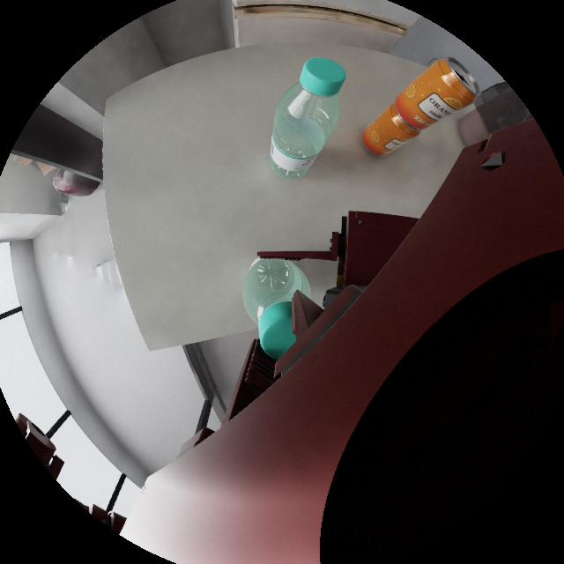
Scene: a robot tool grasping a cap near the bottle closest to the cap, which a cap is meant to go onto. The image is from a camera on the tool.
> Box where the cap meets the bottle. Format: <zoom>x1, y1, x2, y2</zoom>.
<zoom>230, 260, 330, 360</zoom>
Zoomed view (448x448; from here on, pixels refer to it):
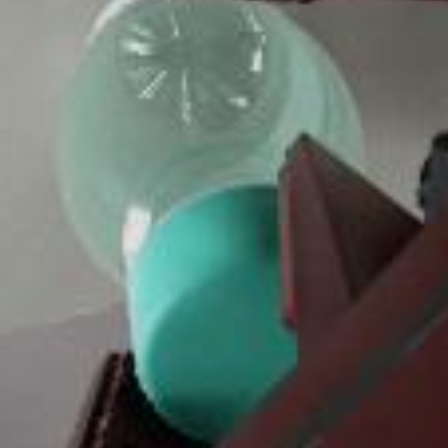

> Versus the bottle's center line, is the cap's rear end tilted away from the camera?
yes

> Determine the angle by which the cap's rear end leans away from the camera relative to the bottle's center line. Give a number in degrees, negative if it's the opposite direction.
11

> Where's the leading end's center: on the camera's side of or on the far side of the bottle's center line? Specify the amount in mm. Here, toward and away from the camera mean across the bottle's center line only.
far side, 2.1 mm

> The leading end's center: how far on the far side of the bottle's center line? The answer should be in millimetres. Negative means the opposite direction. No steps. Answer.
2.1
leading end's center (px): [247, 287]
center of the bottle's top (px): [235, 245]
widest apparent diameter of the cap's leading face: 237 px
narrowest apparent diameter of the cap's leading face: 193 px
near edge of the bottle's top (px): [205, 141]
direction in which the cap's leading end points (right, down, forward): [-0.12, -0.37, 0.92]
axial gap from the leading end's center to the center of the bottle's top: 11.6 mm
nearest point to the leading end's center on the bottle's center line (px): [243, 273]
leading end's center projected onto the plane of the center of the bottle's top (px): [239, 258]
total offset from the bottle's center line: 2.1 mm
